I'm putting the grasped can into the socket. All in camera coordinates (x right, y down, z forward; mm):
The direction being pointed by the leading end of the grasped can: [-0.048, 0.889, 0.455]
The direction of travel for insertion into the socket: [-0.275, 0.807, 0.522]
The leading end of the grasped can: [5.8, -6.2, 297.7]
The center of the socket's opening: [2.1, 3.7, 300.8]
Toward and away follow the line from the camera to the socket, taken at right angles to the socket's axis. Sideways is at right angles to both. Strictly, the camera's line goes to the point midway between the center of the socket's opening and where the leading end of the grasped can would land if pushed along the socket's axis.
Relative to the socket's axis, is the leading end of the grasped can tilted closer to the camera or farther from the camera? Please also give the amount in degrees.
Closer, 3°
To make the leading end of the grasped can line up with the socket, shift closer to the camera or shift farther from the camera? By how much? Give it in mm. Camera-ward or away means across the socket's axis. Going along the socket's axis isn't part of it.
Closer, 2.9 mm
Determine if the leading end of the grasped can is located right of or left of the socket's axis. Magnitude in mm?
Right, 0.3 mm
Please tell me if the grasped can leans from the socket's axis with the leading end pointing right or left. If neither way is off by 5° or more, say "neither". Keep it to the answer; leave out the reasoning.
Right
